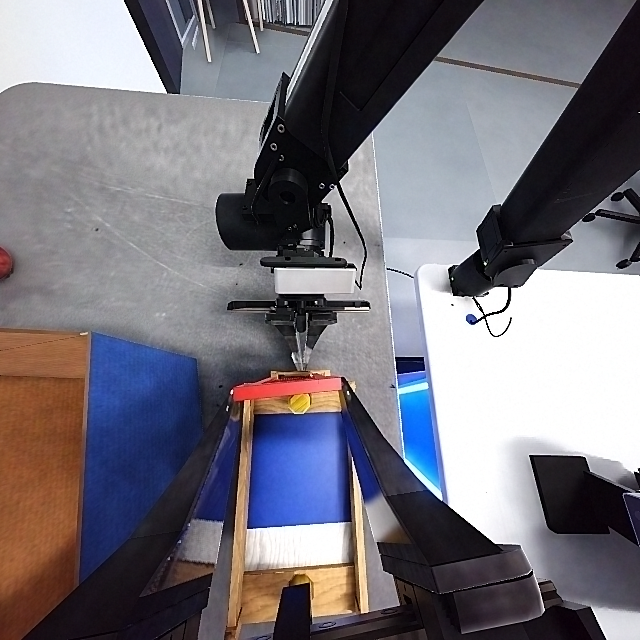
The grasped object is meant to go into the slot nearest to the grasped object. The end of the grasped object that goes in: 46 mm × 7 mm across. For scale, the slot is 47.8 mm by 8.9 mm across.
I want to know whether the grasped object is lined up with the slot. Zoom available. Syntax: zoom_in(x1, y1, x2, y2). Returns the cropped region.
zoom_in(240, 330, 350, 440)
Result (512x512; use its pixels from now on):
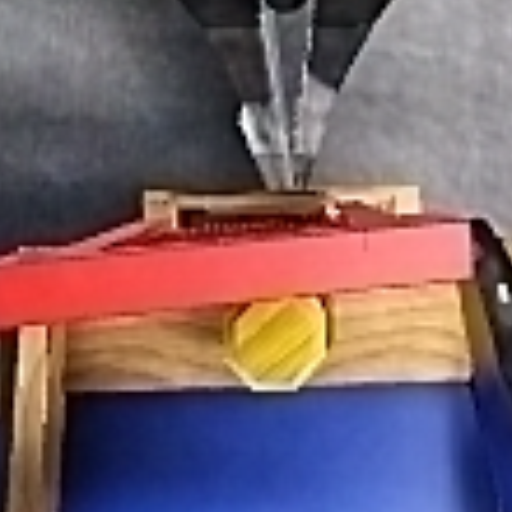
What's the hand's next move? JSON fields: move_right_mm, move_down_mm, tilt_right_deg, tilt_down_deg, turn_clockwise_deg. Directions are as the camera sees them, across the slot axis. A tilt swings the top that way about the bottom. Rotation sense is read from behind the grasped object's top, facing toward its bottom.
{"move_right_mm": 6.4, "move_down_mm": -1.4, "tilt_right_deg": -1, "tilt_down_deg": -5, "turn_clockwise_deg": 4}
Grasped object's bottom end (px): (251, 226)
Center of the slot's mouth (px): (282, 221)
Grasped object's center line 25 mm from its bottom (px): (247, 233)
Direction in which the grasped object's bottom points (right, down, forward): [-0.09, 0.21, 0.97]
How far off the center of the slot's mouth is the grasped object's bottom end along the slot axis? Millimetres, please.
Hard to tell from nearly end-on: probably 0 to 21 mm. A side view would settle it.
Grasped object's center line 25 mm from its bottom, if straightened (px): (245, 221)
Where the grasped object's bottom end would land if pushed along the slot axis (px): (253, 227)
